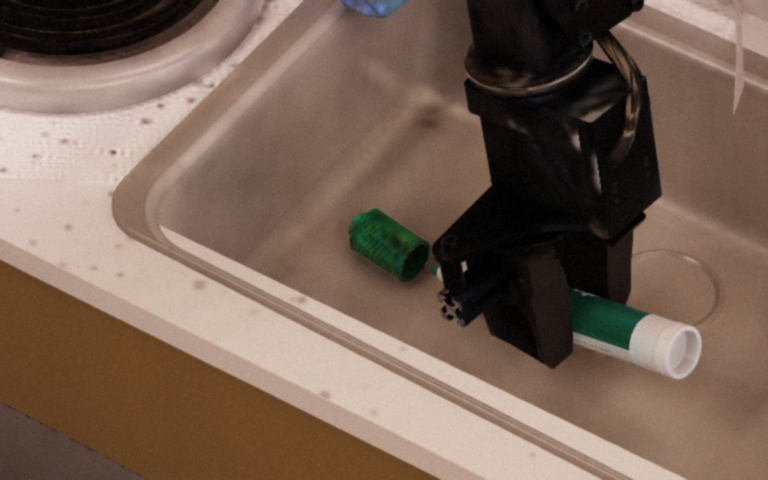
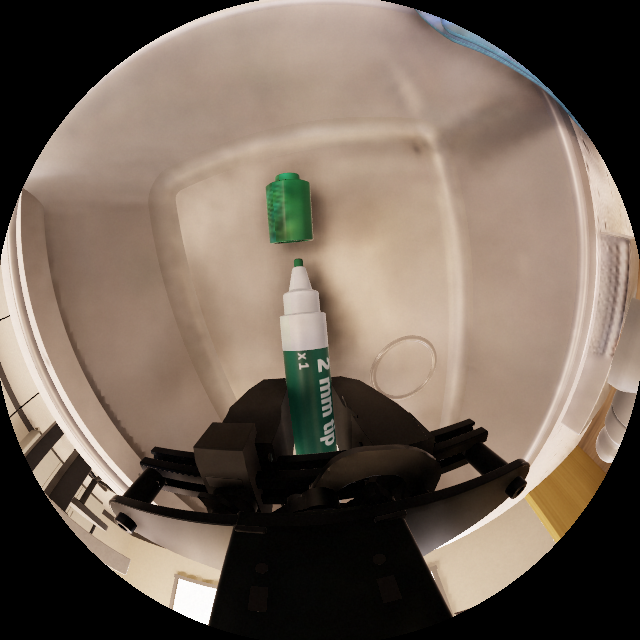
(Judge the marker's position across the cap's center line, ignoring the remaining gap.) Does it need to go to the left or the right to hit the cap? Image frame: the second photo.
left
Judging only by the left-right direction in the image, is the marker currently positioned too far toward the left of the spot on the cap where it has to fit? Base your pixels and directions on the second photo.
No
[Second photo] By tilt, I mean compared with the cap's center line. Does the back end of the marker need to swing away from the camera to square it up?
Yes
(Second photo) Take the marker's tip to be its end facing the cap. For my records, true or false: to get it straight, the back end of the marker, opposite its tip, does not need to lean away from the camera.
False
